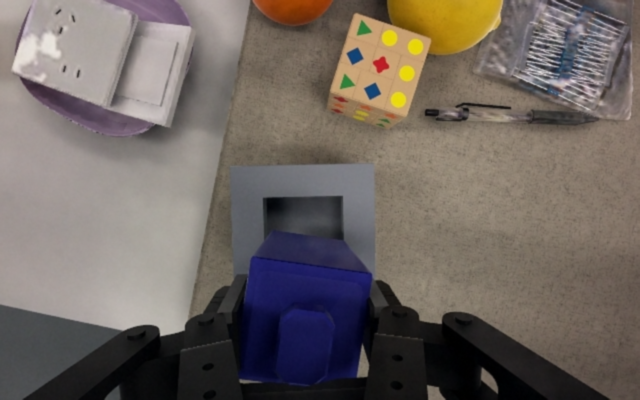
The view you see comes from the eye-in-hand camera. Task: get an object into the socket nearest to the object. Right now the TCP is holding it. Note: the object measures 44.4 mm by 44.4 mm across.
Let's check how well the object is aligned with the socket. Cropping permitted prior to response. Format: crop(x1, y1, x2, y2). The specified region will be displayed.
crop(130, 90, 440, 400)
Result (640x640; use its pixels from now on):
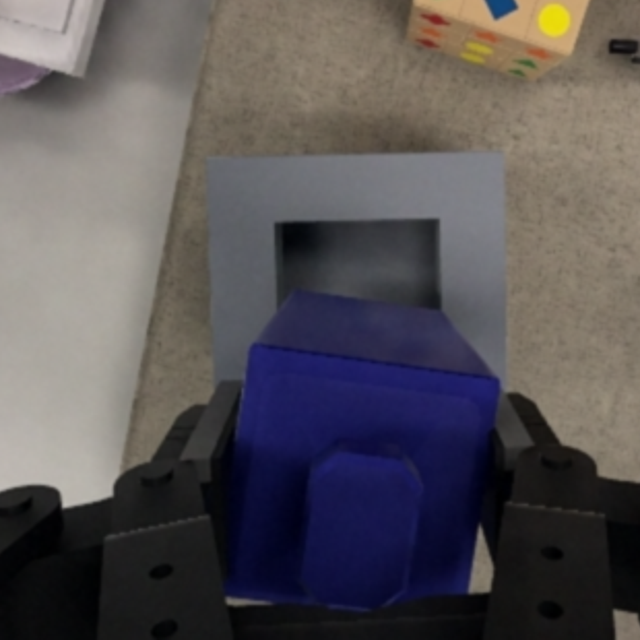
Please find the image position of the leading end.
(357, 375)
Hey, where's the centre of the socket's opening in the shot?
(359, 302)
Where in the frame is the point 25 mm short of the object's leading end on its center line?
(357, 400)
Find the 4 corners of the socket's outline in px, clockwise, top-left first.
(273, 221), (440, 217), (443, 381), (278, 386)
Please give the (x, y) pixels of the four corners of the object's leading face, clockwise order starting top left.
(291, 288), (445, 310), (421, 462), (268, 441)
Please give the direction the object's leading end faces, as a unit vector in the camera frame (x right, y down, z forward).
[-0.05, -0.03, 1.00]
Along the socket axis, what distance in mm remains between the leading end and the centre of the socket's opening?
Unclear from nearly end-on: about 7 to 28 mm. A side view would help.
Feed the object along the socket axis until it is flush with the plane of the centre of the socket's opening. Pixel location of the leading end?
(358, 367)
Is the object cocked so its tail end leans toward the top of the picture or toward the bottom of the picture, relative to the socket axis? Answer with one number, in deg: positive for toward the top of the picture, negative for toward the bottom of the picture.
+1
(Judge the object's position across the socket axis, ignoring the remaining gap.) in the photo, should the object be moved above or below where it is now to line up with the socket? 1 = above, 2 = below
1
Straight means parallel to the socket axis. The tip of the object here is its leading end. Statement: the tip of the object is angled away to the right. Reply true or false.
false
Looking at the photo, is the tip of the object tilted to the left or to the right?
To the left.
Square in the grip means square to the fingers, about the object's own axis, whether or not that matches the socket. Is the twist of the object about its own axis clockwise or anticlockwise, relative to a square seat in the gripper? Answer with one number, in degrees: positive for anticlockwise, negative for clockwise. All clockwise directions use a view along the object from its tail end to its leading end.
-10
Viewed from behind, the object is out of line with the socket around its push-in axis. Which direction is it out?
Clockwise
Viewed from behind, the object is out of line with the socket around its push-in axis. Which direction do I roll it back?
Counterclockwise
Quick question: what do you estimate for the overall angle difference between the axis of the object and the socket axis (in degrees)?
2
